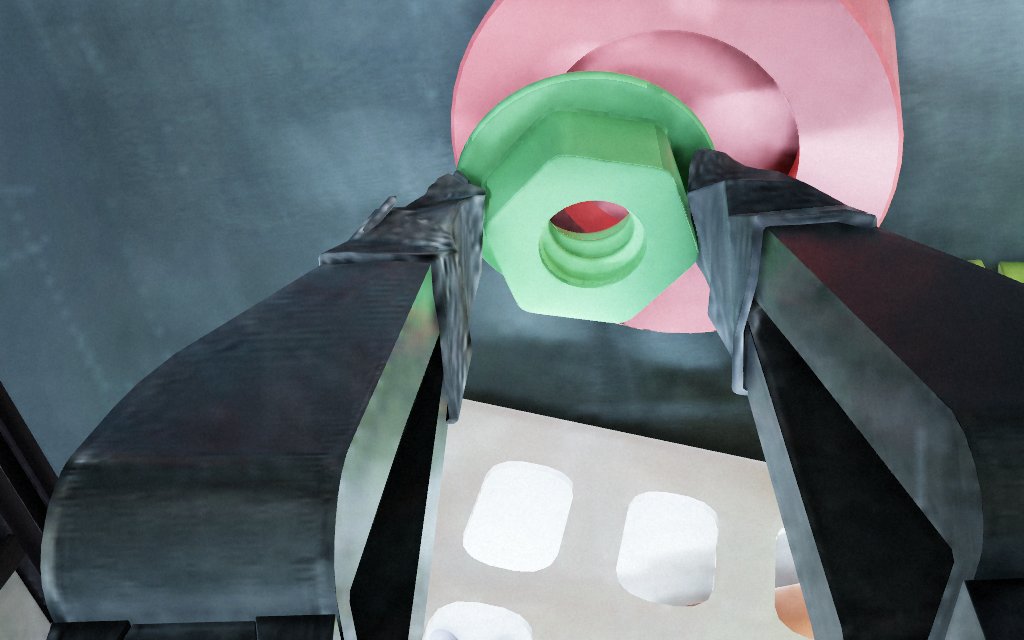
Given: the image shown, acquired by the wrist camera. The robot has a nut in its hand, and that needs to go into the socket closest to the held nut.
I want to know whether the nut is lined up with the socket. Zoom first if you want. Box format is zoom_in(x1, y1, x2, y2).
zoom_in(270, 0, 900, 630)
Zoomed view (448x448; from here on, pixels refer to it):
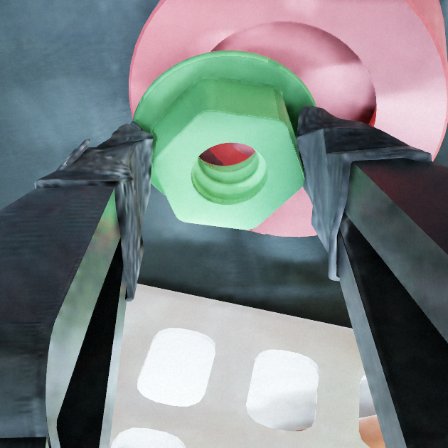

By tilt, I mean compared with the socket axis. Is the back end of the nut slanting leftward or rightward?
It slants rightward.

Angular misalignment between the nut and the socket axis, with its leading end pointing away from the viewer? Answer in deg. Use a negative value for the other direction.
-1

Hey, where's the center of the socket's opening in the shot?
(282,108)

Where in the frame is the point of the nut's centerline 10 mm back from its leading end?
(228,164)

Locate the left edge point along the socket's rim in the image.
(194,82)

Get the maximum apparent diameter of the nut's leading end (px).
188

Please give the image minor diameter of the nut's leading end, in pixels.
157

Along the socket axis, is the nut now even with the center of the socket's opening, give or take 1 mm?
no

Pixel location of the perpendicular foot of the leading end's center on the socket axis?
(273,141)

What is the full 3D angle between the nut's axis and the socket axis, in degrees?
14
